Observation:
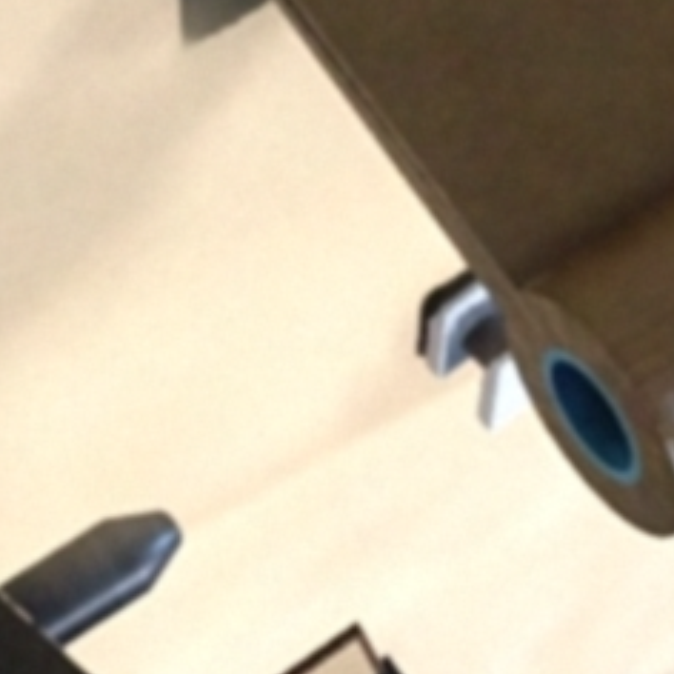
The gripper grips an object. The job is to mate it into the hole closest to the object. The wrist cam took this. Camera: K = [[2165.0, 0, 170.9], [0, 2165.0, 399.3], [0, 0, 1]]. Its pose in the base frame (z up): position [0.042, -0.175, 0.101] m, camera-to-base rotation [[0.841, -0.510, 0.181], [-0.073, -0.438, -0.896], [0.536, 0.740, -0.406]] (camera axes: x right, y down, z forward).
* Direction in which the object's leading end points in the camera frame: [0.83, -0.52, 0.21]
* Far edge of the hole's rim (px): [571, 426]
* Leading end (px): [174, 524]
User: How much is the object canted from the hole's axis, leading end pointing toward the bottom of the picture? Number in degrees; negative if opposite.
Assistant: -1
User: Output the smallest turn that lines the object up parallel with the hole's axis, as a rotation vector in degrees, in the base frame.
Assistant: [0, -1, 1]
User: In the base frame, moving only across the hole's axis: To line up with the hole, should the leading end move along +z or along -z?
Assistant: +z
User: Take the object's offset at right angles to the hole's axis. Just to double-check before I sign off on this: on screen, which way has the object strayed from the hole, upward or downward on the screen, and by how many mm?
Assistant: Upward, 9 mm
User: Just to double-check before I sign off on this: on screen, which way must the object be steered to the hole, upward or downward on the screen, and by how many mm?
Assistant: Downward, 9 mm
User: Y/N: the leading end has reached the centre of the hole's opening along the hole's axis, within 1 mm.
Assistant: No
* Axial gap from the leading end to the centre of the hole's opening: 32 mm
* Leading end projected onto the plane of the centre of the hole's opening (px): [545, 294]
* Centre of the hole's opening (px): [590, 416]
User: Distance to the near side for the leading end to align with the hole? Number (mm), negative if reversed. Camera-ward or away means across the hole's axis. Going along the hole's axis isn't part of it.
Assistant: -6
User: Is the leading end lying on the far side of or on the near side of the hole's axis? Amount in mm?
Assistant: Near side, 6 mm
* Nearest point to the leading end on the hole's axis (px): [234, 642]
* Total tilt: 2°
